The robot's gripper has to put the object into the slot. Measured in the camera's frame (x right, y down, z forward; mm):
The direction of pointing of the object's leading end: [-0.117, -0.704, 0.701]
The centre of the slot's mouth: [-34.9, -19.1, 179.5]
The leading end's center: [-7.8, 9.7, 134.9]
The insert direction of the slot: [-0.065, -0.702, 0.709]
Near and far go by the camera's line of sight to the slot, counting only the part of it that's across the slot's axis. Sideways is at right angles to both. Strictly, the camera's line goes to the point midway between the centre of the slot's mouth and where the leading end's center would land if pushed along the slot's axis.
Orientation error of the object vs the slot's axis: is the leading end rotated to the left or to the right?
Left
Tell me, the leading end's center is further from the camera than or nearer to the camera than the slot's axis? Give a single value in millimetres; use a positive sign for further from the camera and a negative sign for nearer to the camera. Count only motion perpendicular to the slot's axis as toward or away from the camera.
-13.8
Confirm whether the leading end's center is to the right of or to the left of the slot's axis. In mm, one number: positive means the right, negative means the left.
+22.1
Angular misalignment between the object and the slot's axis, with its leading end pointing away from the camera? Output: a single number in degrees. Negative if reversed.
0
